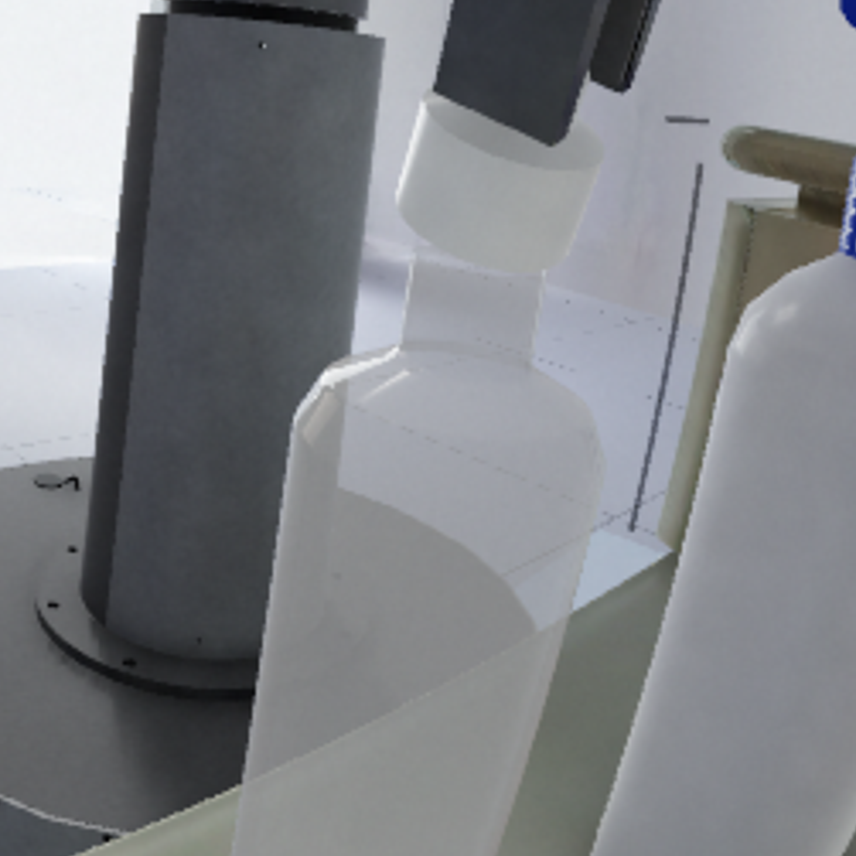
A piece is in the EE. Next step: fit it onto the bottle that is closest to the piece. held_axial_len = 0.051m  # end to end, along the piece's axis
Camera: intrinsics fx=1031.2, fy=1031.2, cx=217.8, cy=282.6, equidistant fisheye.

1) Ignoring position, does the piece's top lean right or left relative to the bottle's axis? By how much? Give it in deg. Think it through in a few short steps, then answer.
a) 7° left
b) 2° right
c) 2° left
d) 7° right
Leading end at x=483, y=222
10 mm back along its center line: x=501, y=157
If it were straight, that would be at x=493, y=149
The difference has a component of 9.5 px right
At about 7.42 px/mm, that's 9.5 / 7.42 = 1.3 mm
Its top leans asin(1.3 / 10) = 7° that way, so its leading end points left
Answer: d
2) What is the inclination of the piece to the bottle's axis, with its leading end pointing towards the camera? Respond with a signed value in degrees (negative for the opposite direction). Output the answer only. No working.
-19
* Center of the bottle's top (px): x=465, y=354
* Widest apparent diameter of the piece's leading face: 182 px
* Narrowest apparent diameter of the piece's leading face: 81 px
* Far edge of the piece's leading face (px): x=492, y=185
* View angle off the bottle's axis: 75°
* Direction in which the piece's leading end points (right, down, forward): [-0.13, 0.83, 0.54]
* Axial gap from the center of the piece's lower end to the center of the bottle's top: 18.6 mm
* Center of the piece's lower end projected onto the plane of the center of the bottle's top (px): x=463, y=353
